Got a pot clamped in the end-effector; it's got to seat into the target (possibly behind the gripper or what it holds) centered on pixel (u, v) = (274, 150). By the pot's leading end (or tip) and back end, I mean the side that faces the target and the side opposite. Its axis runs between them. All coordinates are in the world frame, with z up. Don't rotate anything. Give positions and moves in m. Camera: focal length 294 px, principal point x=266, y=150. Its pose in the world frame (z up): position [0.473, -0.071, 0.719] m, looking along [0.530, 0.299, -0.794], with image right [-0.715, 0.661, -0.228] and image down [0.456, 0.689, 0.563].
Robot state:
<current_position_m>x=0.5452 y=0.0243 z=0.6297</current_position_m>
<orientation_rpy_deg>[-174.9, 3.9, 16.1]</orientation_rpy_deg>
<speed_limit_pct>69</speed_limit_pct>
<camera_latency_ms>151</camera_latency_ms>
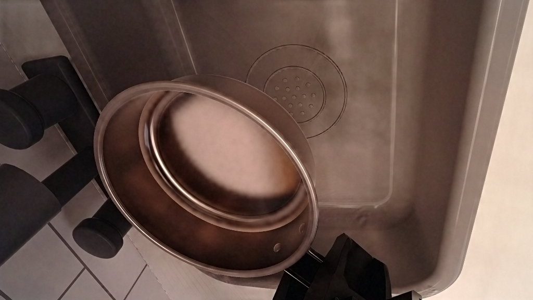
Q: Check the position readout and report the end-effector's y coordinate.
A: 0.0243
